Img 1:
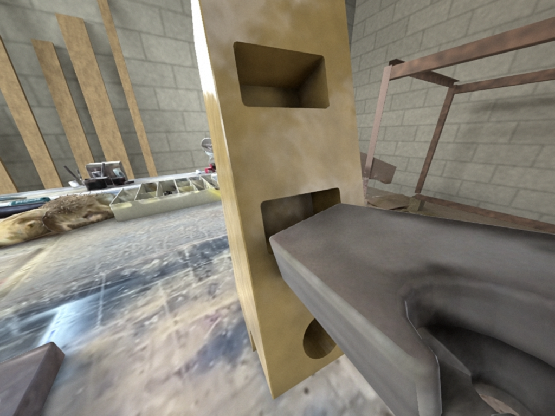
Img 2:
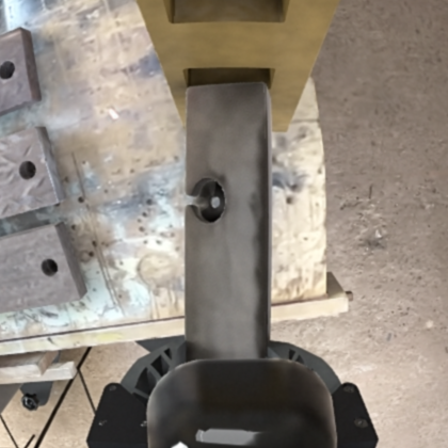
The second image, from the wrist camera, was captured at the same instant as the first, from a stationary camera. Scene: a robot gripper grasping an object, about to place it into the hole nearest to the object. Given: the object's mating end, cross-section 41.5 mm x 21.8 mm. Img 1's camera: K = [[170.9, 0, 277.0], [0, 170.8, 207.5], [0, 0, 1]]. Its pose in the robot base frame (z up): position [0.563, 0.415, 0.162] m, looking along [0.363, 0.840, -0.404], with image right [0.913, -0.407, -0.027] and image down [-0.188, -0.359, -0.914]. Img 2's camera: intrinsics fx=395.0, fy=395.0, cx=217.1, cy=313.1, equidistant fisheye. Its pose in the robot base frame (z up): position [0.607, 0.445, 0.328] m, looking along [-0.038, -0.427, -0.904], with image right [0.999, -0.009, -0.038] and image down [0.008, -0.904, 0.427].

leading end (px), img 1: (310, 238)
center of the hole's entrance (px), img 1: (306, 218)
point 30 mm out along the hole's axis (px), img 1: (356, 228)
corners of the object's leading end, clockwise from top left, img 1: (266, 237), (335, 202), (345, 240), (282, 278)
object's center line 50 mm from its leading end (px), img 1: (440, 303)
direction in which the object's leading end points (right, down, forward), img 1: [-0.39, -0.12, 0.91]
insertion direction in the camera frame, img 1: [-0.38, -0.05, 0.92]
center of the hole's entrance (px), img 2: (229, 78)
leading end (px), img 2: (228, 88)
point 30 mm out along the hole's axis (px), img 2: (229, 132)
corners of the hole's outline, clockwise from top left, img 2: (181, 68), (275, 68), (271, 89), (187, 89)
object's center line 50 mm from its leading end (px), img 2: (229, 180)
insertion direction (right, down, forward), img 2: [0.00, -0.99, -0.12]
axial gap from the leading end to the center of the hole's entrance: 1.3 mm
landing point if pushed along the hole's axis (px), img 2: (228, 86)
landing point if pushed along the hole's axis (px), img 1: (308, 238)
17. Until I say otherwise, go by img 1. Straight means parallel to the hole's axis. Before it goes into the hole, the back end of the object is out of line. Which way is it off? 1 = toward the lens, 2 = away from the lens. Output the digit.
2
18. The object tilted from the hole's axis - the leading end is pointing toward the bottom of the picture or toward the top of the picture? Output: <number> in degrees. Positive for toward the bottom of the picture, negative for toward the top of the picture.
-3
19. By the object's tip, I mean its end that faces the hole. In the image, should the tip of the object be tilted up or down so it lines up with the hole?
down
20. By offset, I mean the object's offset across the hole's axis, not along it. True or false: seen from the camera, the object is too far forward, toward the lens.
False
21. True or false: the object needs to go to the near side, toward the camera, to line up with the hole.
True
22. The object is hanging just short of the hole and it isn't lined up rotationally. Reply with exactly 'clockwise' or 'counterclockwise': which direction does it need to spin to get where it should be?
clockwise
